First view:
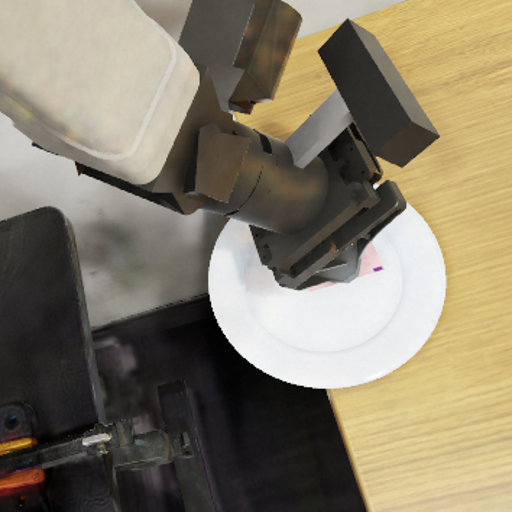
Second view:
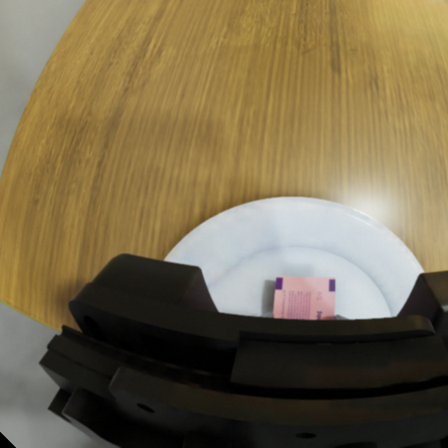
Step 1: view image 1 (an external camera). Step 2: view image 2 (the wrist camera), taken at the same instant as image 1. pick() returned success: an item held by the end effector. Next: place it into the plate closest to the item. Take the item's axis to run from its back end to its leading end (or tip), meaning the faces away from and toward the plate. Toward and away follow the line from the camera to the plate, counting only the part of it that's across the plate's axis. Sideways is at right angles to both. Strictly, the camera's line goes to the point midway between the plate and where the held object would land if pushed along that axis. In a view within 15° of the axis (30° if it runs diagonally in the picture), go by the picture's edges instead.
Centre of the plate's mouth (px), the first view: (321, 272)
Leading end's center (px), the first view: (339, 264)
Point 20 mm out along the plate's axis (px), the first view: (321, 263)
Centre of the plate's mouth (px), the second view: (299, 349)
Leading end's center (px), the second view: (303, 328)
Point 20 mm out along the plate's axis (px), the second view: (305, 359)
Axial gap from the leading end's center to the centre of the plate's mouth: 7.8 mm
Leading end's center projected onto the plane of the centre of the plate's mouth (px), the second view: (301, 326)
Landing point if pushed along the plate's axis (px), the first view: (339, 268)

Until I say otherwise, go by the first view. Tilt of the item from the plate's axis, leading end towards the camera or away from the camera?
Towards

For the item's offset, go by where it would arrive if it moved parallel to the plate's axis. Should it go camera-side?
Yes.

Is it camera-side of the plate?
No.

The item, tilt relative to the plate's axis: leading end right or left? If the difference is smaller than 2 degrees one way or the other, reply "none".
Right

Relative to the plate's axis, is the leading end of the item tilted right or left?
Right
